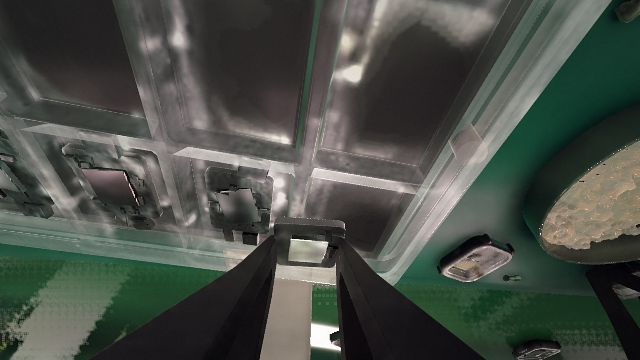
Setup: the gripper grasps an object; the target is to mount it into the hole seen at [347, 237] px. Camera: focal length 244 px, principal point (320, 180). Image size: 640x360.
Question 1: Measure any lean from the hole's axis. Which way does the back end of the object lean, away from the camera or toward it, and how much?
Away from the camera, 7 degrees.

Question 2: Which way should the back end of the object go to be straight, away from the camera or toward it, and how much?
Toward the camera, 7 degrees.
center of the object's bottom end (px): (307, 242)

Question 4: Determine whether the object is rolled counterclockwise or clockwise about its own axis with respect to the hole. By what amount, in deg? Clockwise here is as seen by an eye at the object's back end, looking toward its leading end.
6 deg counterclockwise

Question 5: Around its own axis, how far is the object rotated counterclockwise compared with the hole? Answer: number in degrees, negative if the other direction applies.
6
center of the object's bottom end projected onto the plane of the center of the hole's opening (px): (308, 235)

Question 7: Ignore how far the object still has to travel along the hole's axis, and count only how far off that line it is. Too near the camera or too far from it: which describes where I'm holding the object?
Too near the camera.

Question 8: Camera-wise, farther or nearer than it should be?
Nearer
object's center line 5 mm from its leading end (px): (307, 252)
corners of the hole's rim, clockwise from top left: (311, 177), (422, 196), (370, 277), (291, 267)
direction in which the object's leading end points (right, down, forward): [0.02, -0.72, 0.69]
